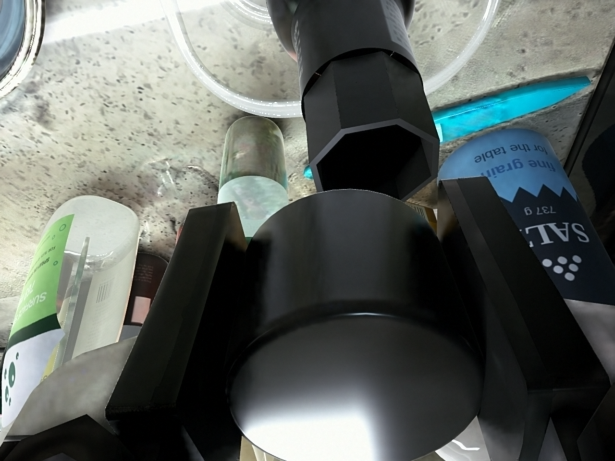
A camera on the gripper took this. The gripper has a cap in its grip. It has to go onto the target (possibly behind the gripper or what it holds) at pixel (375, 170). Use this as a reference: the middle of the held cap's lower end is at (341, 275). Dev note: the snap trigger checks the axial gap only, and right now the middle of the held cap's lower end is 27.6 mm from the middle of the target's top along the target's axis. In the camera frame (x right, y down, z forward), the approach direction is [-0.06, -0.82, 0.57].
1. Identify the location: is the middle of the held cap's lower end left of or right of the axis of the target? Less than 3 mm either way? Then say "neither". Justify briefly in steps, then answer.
Leading end at (341, 275), target at (375, 170)
Gap along the axis ≈ 27.6 mm
Pushed straight on, it lands at (328, 159)
Its miss has a component of 45.1 px left
Scale that way ≈ 4.74 px/mm
Offset = 45.1 / 4.74 = 9.5 mm
Final answer: left

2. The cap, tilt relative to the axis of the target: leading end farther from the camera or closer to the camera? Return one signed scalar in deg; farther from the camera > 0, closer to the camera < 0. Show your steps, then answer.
If it were straight, the cap would be seen about 61° from end-on
It's seen about 39° from end-on
Its tail end leans 61 - 39 = 22° closer to the camera, so its leading end points farther from the camera
Final answer: +22

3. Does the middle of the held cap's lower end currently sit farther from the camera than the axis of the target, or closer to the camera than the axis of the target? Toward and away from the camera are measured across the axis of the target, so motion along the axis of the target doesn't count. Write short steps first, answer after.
Leading end at (341, 275), target at (375, 170)
Gap along the axis ≈ 27.6 mm
Pushed straight on, it lands at (328, 159)
Its miss has a component of 19.4 px closer to the camera
Scale that way ≈ 3.21 px/mm
Offset = 19.4 / 3.21 = 6.0 mm
Final answer: closer
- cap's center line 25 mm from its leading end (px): (350, 402)
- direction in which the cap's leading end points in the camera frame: [0.02, -0.55, 0.84]
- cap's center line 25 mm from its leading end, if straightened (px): (359, 431)
